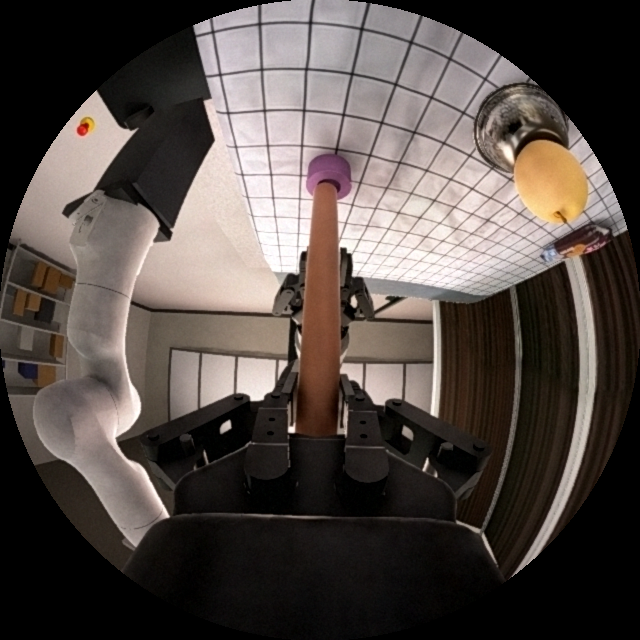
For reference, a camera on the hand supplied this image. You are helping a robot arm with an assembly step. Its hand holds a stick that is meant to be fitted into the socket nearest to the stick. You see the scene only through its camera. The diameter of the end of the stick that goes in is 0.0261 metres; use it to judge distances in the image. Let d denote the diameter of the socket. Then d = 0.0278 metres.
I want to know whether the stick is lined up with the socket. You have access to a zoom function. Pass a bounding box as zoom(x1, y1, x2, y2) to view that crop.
zoom(280, 140, 400, 260)
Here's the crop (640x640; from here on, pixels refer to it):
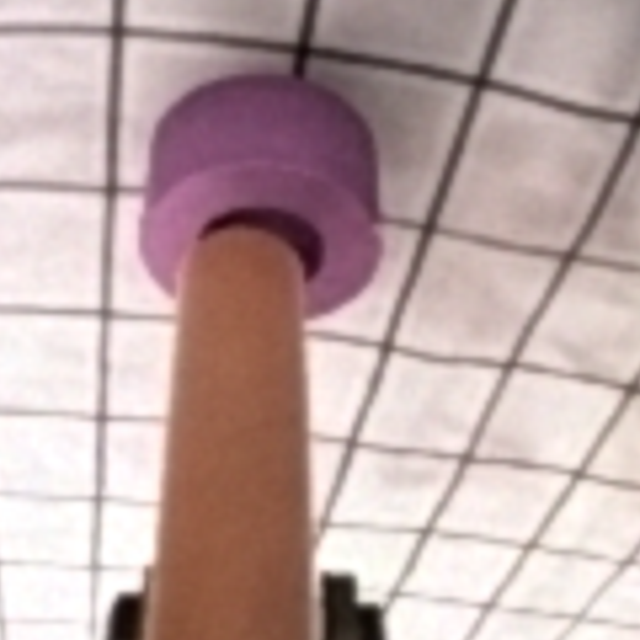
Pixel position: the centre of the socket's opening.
(260, 251)
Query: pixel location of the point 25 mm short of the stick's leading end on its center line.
(238, 340)
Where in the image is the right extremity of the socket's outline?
(325, 255)
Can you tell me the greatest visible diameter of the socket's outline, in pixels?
129
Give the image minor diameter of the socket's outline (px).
87
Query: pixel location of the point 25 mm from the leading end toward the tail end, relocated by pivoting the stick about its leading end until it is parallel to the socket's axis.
(237, 361)
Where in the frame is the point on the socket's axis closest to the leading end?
(259, 282)
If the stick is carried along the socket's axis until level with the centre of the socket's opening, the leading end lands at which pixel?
(242, 244)
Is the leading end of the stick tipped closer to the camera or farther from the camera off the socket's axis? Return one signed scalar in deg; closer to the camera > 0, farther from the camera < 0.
-13
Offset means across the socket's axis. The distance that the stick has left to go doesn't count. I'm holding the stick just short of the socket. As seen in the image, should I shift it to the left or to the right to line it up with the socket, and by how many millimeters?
To the right, 3.8 mm
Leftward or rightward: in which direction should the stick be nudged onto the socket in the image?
Rightward
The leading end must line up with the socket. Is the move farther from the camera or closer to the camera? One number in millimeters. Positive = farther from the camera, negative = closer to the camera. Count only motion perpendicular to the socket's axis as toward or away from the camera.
2.1
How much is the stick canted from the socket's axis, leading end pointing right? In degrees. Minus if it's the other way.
0
